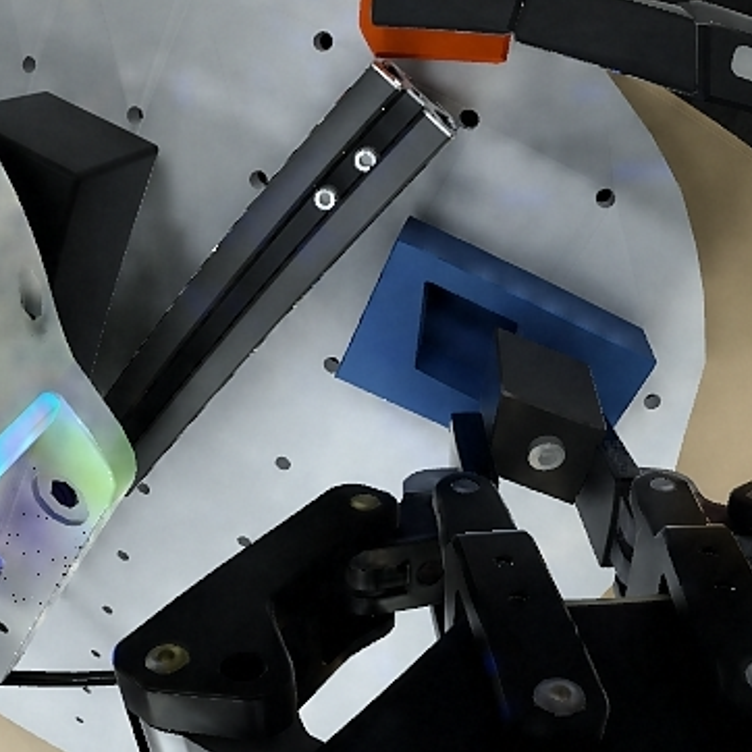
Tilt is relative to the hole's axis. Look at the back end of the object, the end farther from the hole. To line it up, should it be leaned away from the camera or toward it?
Toward it
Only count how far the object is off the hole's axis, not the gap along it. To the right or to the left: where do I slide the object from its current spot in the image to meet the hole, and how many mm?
To the left, 16.5 mm
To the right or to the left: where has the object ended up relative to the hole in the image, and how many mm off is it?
To the right, 16.5 mm
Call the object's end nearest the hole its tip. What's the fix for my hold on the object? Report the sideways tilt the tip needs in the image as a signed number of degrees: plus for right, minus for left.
5°
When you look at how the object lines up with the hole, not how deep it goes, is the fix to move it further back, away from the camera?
No
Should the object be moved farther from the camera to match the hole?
No
